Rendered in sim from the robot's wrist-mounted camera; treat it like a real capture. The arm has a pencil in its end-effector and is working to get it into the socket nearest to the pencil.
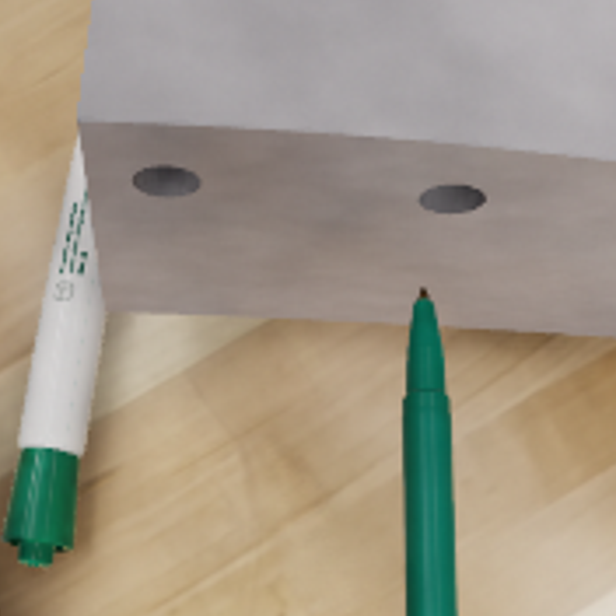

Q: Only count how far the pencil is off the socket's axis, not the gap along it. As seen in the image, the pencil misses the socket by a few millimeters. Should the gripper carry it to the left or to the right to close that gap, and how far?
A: To the right, 5.6 mm
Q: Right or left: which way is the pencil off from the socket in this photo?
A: It's off to the left.
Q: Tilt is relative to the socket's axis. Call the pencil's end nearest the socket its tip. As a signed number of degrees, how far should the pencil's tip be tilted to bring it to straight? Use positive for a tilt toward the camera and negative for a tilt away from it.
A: +7°
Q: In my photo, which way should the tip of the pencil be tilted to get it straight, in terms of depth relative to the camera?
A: Toward the camera
